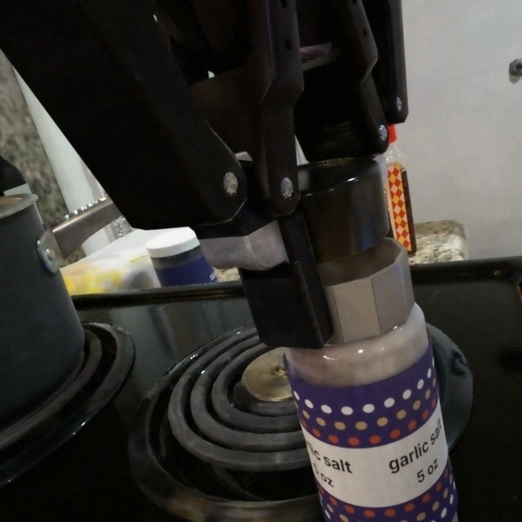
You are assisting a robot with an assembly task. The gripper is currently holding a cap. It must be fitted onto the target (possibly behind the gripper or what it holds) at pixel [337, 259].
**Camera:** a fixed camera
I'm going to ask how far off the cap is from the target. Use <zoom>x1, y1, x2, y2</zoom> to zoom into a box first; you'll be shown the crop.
<zoom>220, 70, 490, 340</zoom>
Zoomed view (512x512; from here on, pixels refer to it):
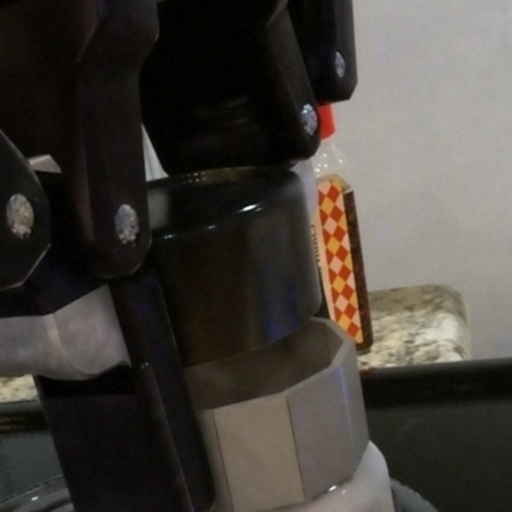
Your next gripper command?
Shift the cap 5 mm right and 6 mm towards the camera. Then slide it straight on.
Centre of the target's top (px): [222, 359]
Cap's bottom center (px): [179, 326]
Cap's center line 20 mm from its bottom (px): [154, 206]
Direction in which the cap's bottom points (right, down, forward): [0.23, 0.91, 0.34]
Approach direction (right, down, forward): [0.24, 0.91, 0.33]
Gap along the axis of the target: 5 mm
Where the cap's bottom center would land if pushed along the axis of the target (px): [185, 352]
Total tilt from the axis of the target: 1°
